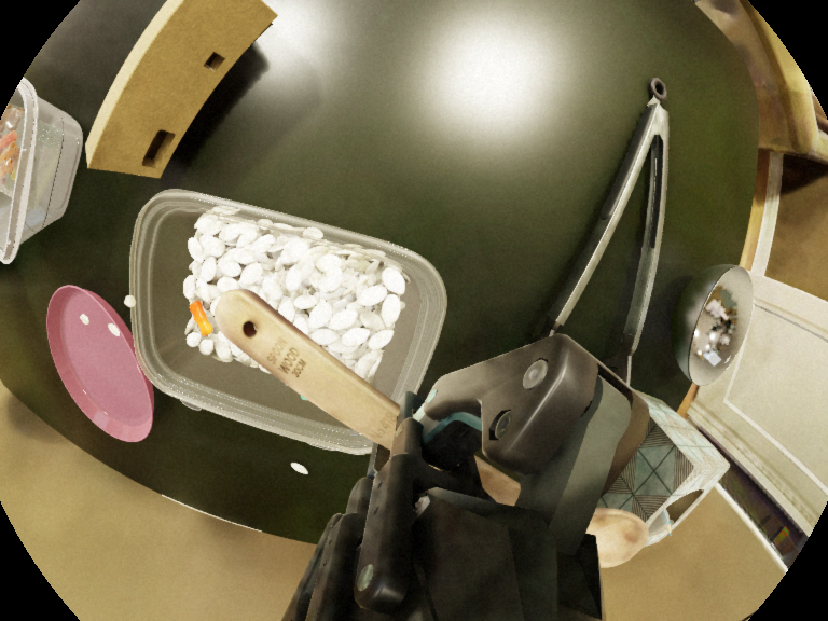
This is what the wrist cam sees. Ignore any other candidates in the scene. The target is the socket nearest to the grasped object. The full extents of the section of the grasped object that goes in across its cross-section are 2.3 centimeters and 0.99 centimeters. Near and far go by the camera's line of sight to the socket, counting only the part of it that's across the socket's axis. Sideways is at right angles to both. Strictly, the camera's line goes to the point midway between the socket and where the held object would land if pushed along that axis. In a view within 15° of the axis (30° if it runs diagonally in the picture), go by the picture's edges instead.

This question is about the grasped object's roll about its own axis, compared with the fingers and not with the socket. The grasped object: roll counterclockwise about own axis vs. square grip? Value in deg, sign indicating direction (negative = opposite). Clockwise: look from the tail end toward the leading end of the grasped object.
2
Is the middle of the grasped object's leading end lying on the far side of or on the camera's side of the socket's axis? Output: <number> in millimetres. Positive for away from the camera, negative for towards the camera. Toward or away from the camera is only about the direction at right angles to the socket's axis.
-1.8
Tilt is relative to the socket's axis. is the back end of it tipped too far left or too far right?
right
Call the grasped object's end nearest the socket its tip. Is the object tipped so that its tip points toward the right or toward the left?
Its tip points toward the left.
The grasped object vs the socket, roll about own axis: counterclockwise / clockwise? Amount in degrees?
Clockwise, 9°
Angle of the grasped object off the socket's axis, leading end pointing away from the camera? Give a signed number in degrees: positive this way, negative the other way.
0
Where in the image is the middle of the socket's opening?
(157, 149)
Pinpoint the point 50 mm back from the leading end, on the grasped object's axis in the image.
(307, 369)
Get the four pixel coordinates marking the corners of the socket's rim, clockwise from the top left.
(158, 128), (176, 134), (157, 168), (140, 165)
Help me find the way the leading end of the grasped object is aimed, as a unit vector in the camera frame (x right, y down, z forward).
[-0.81, -0.58, -0.06]
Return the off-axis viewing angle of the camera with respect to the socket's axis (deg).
35°
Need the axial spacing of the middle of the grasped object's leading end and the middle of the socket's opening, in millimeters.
125.3 mm
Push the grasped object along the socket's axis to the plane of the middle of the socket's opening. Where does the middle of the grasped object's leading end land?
(148, 152)
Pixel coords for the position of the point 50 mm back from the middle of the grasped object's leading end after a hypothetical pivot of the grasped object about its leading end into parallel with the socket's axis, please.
(286, 391)
